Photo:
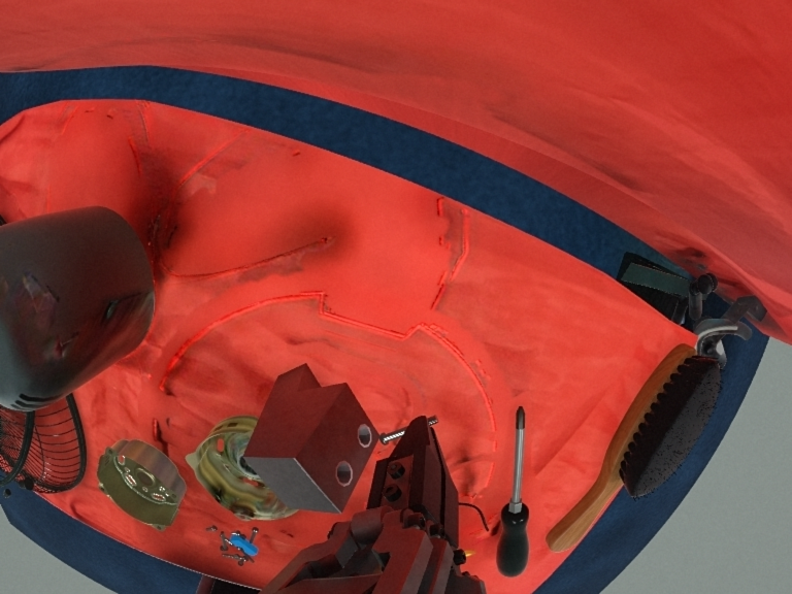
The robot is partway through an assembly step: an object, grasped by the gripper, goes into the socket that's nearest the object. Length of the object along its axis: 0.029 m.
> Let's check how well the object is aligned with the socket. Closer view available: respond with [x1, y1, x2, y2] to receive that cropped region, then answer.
[340, 380, 450, 490]
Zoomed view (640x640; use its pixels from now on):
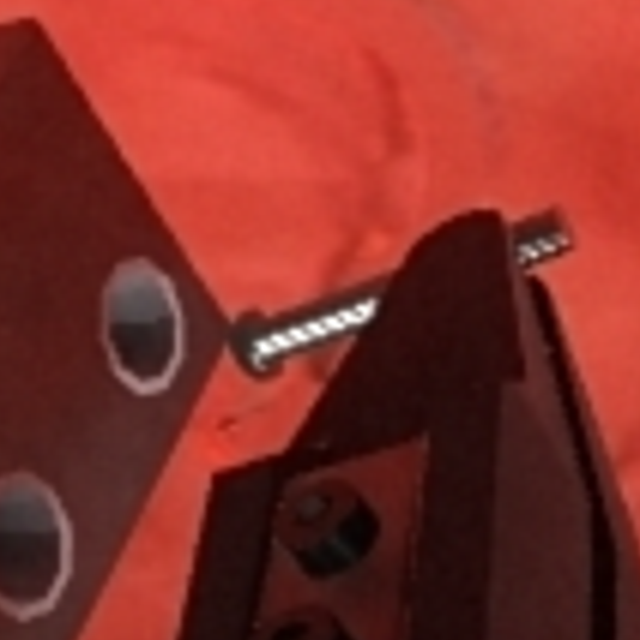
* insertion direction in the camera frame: [-0.85, 0.29, 0.43]

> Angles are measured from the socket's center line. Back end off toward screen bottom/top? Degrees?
Toward screen top, 13°

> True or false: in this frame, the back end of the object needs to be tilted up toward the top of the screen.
False
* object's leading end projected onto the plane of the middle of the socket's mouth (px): x=147, y=360
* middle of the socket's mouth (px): x=142, y=326
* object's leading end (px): x=238, y=351
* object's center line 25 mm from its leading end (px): x=521, y=244
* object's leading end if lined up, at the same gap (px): x=234, y=316
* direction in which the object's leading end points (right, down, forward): [-0.88, 0.44, 0.19]

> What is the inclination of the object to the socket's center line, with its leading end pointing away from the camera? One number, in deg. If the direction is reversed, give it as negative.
-10

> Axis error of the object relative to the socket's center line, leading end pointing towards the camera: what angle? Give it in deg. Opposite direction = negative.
10
